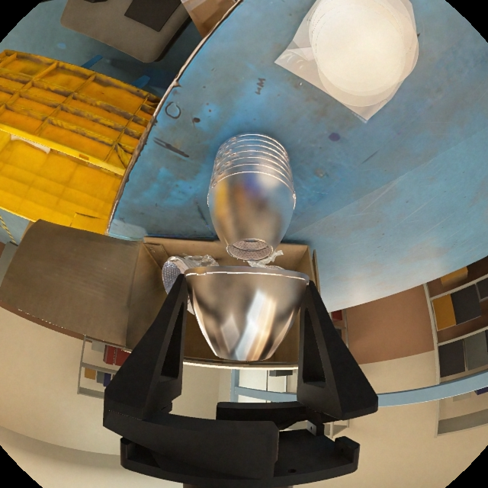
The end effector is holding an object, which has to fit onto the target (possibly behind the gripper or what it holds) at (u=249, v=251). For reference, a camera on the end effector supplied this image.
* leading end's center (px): [246, 277]
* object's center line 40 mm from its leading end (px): [243, 346]
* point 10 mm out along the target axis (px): [249, 264]
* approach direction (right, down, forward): [0.04, -0.86, 0.51]
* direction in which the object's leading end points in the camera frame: [0.05, -0.96, 0.28]
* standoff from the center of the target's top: 26 mm
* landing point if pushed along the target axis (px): [248, 239]
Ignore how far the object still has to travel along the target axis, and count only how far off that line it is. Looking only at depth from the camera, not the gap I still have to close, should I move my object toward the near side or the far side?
Toward the far side.
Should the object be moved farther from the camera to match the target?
Yes
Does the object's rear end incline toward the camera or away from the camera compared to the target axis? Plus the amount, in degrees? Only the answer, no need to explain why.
away, 14 deg
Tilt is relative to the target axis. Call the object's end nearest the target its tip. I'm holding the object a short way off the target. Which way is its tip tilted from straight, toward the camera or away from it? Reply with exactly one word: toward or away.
toward
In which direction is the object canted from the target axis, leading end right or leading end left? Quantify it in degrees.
0 deg
